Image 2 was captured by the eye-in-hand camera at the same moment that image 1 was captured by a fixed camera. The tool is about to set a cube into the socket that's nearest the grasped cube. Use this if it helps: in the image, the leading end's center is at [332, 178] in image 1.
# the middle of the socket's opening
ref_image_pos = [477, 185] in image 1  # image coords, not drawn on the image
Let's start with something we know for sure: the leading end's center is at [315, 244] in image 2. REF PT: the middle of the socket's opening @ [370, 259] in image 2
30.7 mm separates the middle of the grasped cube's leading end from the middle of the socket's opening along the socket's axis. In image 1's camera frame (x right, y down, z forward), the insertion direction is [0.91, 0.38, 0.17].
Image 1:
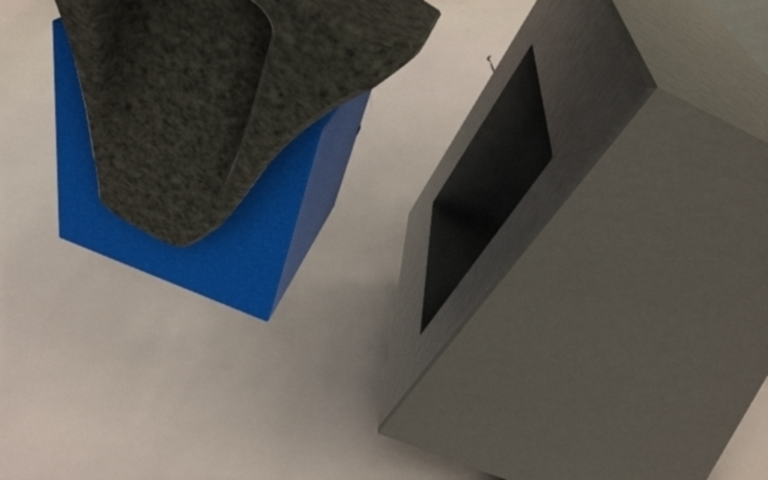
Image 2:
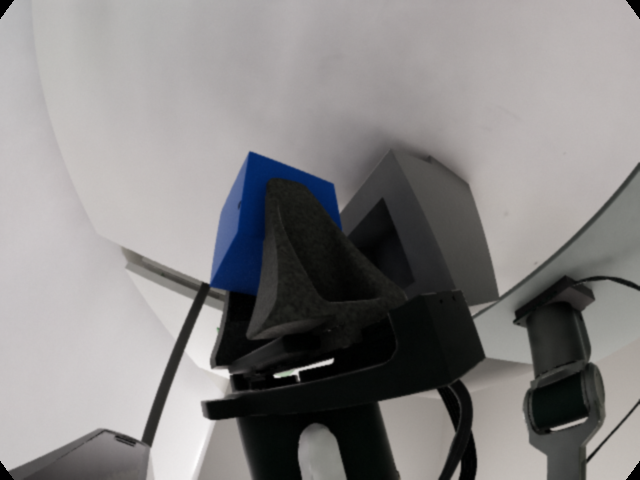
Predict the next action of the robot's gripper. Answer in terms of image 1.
Tilt the cube's rear end 10° to the near side, pivoting on its leading end. Move the cube 12 mm toward the top of the picture and 2 mm to the near side. Then push it straight in.
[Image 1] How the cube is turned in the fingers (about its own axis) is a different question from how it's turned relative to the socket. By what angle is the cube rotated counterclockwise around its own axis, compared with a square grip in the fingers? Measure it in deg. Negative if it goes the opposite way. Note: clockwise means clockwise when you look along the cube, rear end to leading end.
2
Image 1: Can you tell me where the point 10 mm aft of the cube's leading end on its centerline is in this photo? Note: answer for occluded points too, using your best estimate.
[290, 161]
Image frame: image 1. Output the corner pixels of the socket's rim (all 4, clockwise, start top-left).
[532, 42], [553, 157], [419, 336], [432, 202]
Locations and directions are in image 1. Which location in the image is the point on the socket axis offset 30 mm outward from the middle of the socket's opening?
[356, 131]
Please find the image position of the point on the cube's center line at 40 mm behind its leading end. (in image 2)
[245, 224]
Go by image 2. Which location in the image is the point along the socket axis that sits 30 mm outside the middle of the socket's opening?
[324, 257]
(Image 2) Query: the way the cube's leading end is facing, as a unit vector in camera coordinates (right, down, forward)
[0.84, 0.25, 0.48]
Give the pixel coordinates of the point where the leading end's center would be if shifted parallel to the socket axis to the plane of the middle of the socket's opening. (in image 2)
[361, 248]
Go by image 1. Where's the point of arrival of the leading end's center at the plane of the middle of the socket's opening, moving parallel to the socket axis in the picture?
[454, 231]
